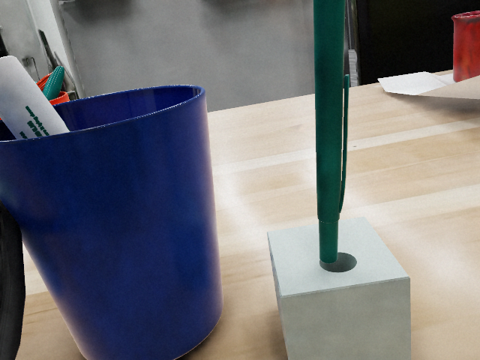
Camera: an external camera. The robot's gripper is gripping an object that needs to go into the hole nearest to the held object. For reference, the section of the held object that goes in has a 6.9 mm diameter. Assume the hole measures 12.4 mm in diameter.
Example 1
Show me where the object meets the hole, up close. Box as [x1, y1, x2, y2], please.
[250, 150, 400, 300]
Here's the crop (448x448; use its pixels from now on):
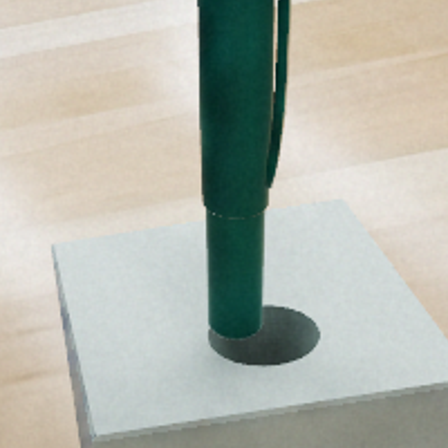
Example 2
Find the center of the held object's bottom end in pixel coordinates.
(235, 326)
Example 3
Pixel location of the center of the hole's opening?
(263, 334)
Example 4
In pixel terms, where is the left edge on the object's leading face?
(207, 325)
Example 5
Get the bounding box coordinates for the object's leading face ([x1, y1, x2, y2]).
[208, 311, 262, 342]
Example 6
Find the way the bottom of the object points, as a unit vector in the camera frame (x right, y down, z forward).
[0.08, 0.91, 0.41]
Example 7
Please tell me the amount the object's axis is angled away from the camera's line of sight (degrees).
55
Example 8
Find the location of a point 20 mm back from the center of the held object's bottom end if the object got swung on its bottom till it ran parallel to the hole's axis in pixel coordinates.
(220, 165)
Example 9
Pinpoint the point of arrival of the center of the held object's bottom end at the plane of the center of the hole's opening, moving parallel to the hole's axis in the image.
(236, 339)
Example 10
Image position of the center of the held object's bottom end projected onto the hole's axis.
(262, 321)
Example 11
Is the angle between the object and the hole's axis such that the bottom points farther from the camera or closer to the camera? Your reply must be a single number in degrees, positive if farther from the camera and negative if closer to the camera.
3
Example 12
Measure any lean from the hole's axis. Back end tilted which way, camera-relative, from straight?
Toward the camera.
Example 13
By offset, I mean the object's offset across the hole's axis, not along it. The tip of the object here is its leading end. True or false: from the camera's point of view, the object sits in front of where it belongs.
True
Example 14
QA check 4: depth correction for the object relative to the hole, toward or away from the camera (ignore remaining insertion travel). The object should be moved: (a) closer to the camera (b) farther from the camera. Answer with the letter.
b
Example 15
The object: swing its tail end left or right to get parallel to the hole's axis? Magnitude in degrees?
5° left
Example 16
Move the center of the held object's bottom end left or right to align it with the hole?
right
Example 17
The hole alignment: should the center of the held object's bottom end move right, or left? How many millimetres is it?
3 mm right
